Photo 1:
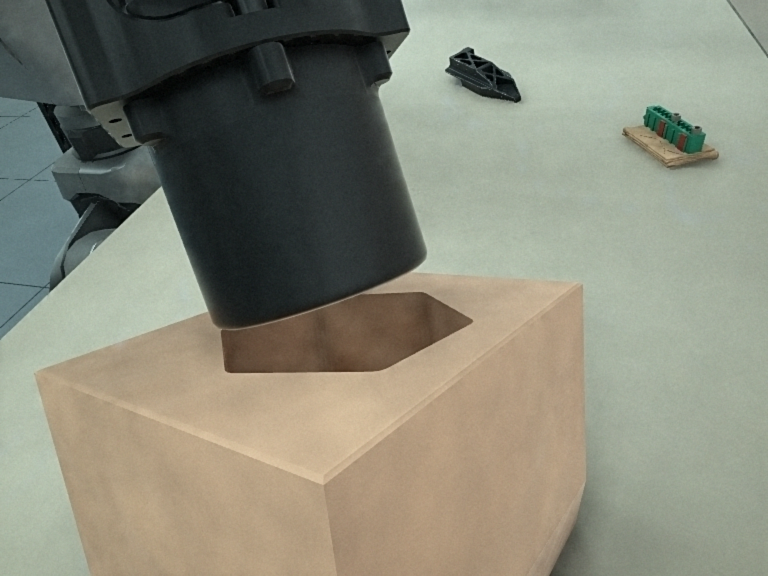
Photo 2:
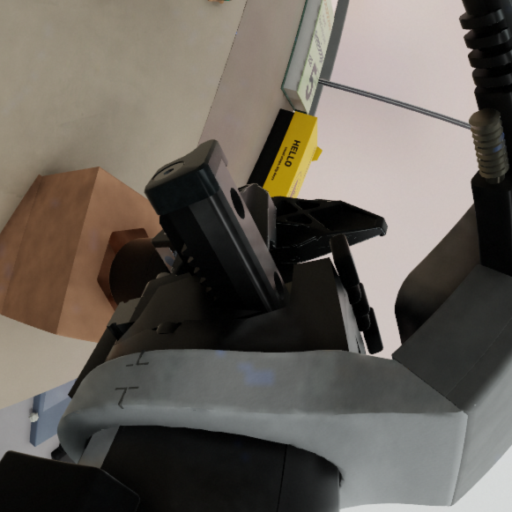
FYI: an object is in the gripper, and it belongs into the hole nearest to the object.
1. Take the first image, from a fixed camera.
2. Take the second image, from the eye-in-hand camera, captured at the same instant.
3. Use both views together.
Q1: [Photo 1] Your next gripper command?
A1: Swing the object's back end 11° to the right and 8° nearer to the camera, pivoting on its leading end. Move the object 0.003 m to the right and 0.002 m further from the camera. Then slide it straight in.
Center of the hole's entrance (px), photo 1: [340, 325]
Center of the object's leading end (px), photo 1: [324, 293]
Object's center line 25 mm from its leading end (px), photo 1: [287, 184]
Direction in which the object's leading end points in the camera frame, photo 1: [0.31, 0.94, 0.13]
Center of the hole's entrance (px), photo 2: [131, 271]
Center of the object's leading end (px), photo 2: [141, 277]
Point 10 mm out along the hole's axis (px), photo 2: [144, 272]
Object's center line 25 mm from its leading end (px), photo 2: [169, 279]
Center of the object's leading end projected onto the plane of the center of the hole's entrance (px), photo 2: [130, 277]
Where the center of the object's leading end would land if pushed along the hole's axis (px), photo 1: [329, 330]
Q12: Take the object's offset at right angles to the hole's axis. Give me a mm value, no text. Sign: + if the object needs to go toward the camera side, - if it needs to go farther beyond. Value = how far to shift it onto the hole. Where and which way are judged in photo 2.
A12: -1
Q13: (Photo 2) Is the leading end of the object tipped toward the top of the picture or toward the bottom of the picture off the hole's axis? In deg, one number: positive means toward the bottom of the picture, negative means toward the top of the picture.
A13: 0
